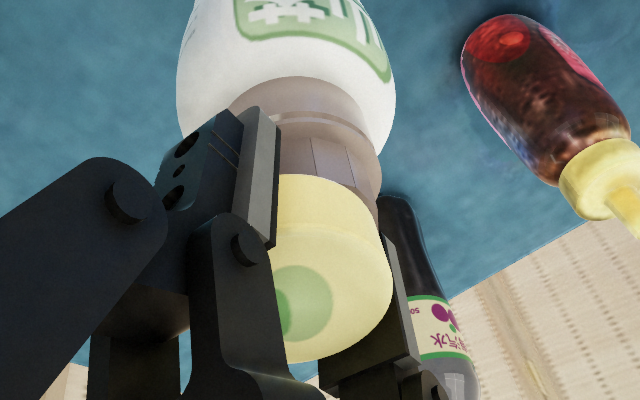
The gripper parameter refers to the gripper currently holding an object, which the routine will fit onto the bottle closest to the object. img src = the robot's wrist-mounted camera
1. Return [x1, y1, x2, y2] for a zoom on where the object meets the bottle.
[80, 30, 450, 400]
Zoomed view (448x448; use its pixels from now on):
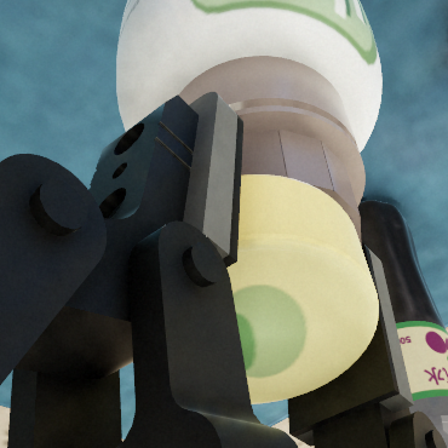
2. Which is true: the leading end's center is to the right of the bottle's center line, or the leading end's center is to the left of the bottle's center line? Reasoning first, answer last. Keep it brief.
Leading end at (251, 259), bottle at (274, 246)
Gap along the axis ≈ 2.7 mm
Pushed straight on, it lands at (250, 249)
Its miss has a component of 23.6 px to the left
Scale that way ≈ 5.28 px/mm
Offset = 23.6 / 5.28 = 4.5 mm
So: Left
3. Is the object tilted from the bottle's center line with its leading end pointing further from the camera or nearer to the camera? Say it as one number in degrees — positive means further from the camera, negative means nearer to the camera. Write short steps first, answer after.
Leading end at (251, 259)
10 mm back along its center line: (256, 298)
If it were straight, that would be at (256, 303)
The difference has a component of 4.3 px nearer to the camera
At about 3.42 px/mm, that's 4.3 / 3.42 = 1.3 mm
Its tail end leans asin(1.3 / 10) = 7° that way, so its leading end points further from the camera
So: 7
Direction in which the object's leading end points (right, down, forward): [-0.13, -0.61, 0.79]
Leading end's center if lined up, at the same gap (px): (275, 257)
